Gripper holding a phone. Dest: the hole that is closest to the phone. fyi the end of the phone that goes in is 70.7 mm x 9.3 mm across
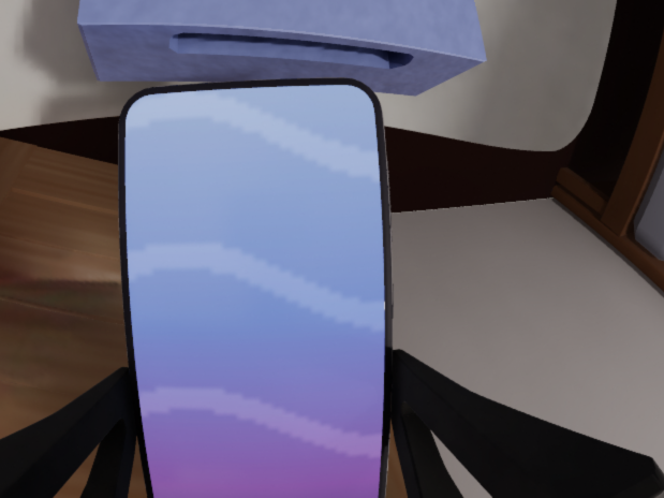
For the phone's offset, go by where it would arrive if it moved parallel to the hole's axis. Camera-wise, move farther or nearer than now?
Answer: Farther
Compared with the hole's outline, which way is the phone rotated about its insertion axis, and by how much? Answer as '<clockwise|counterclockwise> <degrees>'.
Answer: counterclockwise 15.2
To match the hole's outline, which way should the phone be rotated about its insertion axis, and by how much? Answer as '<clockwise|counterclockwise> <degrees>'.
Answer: clockwise 15.2
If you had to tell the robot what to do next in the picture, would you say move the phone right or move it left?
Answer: I'd say move it right.
